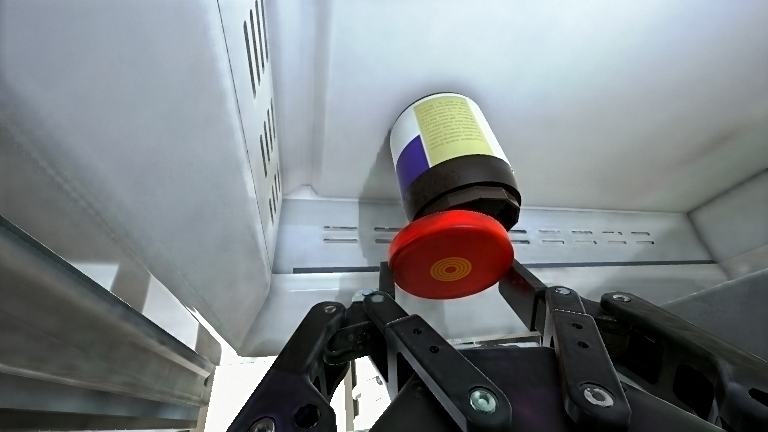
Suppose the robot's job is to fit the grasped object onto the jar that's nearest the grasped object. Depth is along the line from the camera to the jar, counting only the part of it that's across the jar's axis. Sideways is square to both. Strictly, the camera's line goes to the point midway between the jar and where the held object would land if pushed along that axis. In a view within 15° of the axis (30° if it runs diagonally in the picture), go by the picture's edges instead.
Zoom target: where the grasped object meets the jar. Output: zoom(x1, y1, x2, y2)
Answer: zoom(310, 100, 550, 340)
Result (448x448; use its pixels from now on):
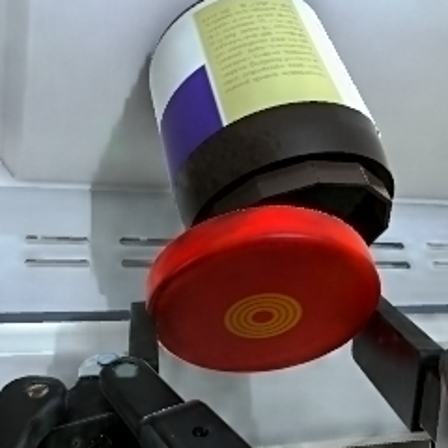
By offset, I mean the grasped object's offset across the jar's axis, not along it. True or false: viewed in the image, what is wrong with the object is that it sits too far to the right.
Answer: False
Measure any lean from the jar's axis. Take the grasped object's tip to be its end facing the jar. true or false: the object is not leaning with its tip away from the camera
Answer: false
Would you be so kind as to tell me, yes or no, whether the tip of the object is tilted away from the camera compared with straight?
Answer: Yes
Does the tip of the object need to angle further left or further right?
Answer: Further left
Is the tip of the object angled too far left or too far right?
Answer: Too far right
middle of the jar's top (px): (296, 241)
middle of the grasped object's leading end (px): (255, 285)
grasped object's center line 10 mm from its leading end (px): (262, 313)
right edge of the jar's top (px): (393, 213)
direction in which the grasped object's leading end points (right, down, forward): [-0.02, -0.70, 0.72]
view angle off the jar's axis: 62 degrees
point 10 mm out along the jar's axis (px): (306, 269)
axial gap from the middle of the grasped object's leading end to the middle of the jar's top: 13.2 mm
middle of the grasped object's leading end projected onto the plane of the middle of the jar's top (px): (244, 246)
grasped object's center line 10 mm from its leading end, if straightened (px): (264, 317)
